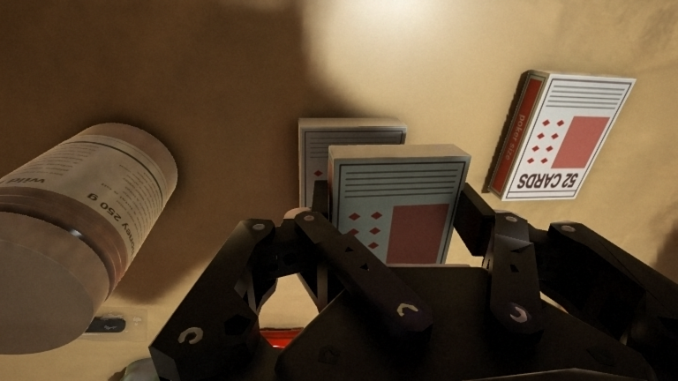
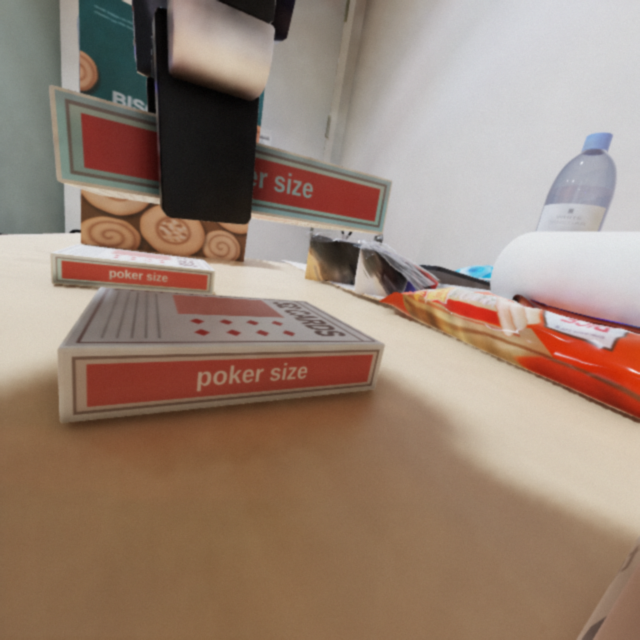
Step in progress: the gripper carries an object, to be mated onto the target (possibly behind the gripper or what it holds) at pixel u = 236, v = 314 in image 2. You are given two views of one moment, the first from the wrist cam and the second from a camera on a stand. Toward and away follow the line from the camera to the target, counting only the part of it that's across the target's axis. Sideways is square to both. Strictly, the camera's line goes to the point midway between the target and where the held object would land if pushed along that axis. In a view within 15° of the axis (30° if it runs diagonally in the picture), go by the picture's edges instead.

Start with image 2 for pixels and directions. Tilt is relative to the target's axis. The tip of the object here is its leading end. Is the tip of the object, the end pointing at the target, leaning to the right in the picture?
Yes

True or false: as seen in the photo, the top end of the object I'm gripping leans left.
True

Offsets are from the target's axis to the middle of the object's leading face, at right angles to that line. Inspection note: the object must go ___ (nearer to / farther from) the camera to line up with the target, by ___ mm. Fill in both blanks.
Nearer to, 11.3 mm

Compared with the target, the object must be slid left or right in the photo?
Right

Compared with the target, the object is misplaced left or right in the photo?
Left

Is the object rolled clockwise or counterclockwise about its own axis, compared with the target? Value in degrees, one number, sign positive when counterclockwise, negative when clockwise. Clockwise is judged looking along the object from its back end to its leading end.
0

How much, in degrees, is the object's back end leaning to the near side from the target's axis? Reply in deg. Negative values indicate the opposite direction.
+1
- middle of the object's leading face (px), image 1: [383, 220]
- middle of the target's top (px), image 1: [350, 192]
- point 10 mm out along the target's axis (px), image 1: [353, 200]
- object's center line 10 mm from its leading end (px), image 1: [389, 230]
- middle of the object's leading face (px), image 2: [234, 214]
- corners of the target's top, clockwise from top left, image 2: [98, 286], [307, 300], [387, 344], [53, 348]
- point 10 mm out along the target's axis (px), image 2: [239, 287]
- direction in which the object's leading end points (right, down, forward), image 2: [-0.14, 0.95, 0.27]
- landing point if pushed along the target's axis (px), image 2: [225, 305]
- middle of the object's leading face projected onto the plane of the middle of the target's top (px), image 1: [368, 190]

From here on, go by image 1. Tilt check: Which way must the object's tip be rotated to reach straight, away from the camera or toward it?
The tip must be rotated 3° toward the camera.
